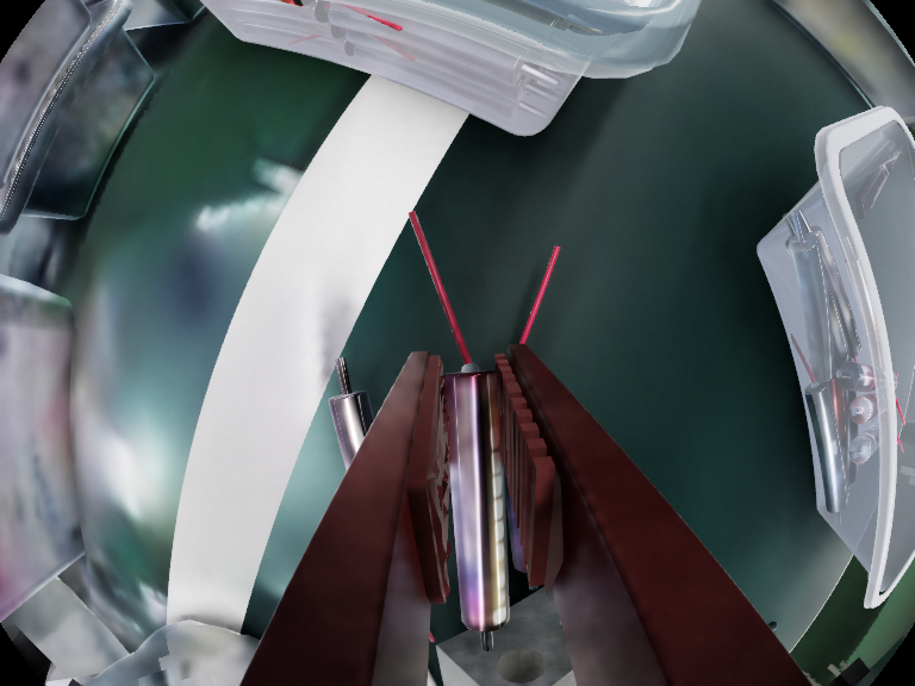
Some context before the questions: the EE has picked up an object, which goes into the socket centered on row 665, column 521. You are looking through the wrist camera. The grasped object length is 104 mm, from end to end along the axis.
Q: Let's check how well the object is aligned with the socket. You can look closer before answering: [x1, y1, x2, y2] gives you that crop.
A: [360, 446, 600, 686]
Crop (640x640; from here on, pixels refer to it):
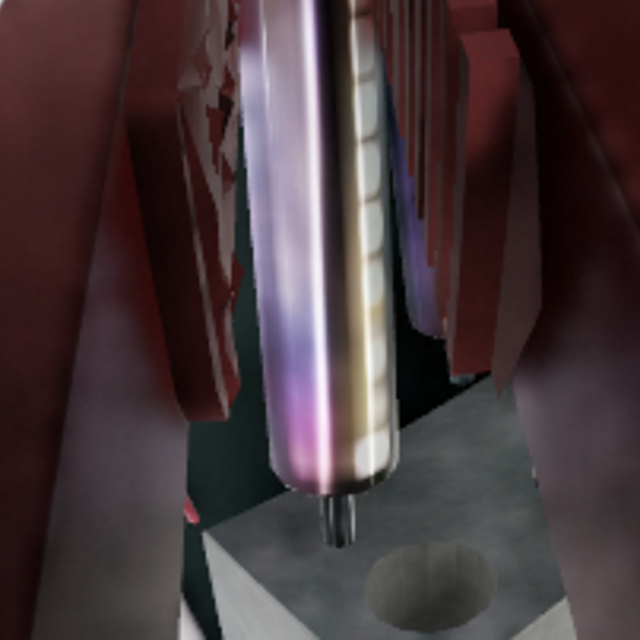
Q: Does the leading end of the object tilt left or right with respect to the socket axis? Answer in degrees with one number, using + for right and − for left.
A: -0.8
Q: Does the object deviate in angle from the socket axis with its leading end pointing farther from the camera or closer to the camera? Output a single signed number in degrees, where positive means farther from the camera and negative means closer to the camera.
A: -4.2
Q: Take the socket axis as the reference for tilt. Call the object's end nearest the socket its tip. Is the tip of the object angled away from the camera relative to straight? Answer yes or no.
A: no
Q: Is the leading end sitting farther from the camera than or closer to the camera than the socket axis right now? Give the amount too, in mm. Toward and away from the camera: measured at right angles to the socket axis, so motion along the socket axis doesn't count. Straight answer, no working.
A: 2.4 mm farther
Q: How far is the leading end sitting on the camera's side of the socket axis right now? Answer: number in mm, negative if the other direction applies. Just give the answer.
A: -2.4
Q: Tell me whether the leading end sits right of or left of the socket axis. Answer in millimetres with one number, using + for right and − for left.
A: -8.3
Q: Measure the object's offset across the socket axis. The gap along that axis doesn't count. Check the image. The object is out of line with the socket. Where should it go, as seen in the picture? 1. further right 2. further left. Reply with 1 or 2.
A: 1
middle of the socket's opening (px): (429, 585)
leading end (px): (339, 540)
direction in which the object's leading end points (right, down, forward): [0.07, 0.99, -0.08]
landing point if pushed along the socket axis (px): (342, 574)
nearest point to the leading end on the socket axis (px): (429, 551)
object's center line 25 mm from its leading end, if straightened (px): (321, 347)
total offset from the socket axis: 8.6 mm
